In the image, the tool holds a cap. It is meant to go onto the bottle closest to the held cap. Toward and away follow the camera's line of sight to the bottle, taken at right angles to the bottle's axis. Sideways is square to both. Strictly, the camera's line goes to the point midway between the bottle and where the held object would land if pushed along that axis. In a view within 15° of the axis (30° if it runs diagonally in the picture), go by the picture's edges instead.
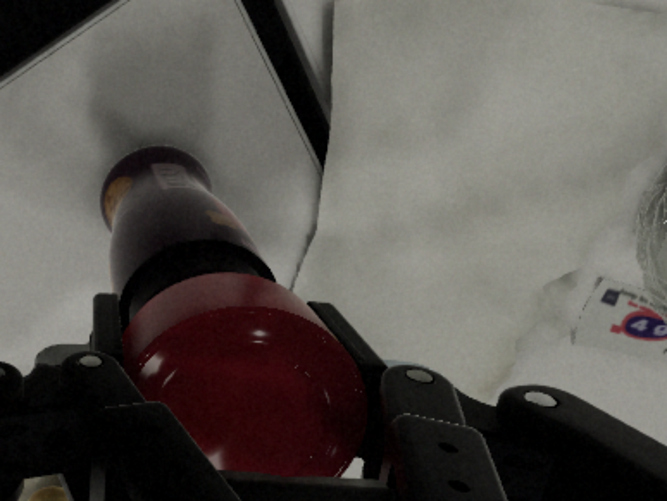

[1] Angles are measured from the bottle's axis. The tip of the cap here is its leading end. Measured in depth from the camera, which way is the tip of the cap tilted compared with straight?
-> Away from the camera
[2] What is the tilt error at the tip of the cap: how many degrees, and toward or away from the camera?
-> 10° away from the camera
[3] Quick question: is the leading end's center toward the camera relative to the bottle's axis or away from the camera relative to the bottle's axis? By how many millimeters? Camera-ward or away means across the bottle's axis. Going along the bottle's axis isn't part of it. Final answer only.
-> toward, 12.1 mm
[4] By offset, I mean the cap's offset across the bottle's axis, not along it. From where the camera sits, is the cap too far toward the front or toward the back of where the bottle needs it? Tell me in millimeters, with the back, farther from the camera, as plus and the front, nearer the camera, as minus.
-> -12.1 mm
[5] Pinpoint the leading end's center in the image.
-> x=221, y=372
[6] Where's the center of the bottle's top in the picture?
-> x=206, y=333
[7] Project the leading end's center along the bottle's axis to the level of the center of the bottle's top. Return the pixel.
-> x=193, y=299
